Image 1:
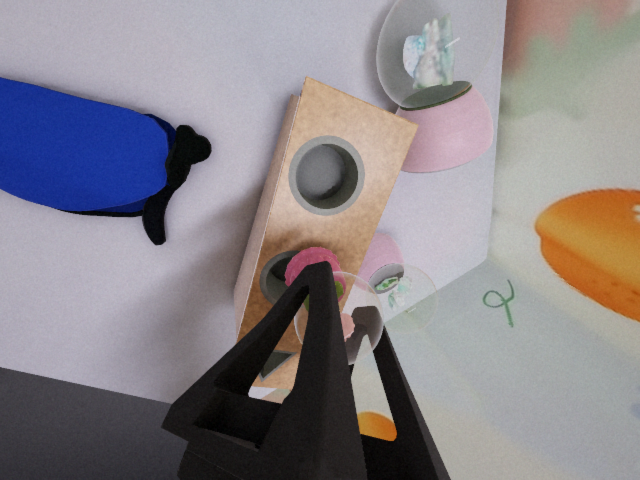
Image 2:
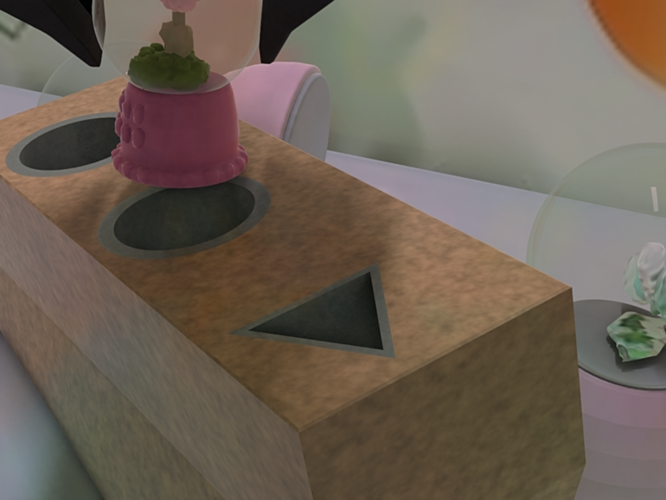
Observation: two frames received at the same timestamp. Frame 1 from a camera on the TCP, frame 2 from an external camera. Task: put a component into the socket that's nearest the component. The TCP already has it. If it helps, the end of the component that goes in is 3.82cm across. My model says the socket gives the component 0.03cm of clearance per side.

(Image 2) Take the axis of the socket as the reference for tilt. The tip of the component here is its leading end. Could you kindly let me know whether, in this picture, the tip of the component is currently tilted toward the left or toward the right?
The tip is tilted toward the left.
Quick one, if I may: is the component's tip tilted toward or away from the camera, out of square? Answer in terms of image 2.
Toward
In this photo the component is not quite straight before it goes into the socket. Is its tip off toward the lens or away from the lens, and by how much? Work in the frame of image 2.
Toward the lens, 3°
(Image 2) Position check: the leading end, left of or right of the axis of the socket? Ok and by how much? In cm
right, 0.20 cm
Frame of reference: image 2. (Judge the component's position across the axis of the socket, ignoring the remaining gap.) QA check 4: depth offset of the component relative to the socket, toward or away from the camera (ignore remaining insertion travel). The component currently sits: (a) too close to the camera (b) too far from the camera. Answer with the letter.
b
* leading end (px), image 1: (311, 270)
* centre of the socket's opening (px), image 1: (294, 281)
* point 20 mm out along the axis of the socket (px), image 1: (295, 297)
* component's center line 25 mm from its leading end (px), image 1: (325, 294)
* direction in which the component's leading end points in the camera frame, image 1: [-0.34, -0.43, 0.84]
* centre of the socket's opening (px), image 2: (184, 214)
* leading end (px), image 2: (180, 165)
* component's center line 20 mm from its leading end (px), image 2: (179, 96)
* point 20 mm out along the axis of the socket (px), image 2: (167, 147)
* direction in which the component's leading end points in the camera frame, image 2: [-0.04, 0.91, 0.41]
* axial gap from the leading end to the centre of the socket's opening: 0.71 cm
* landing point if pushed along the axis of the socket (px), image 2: (185, 188)
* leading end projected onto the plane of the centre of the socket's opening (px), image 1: (310, 265)
